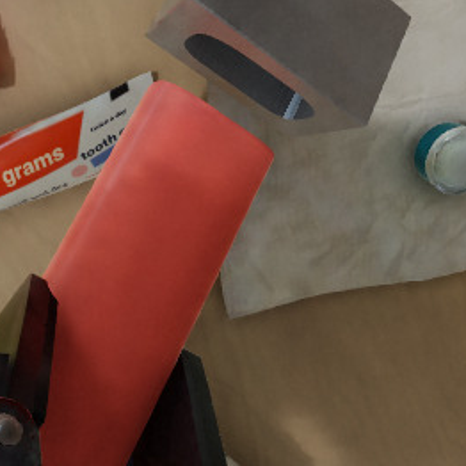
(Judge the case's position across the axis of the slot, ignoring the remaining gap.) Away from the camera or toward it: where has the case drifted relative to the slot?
Away from it

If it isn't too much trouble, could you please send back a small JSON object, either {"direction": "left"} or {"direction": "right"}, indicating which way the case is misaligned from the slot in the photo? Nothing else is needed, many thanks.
{"direction": "left"}

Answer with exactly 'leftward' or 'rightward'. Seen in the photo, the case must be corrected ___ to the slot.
rightward

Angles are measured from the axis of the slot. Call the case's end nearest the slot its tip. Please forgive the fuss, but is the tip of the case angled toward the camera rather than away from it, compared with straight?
No
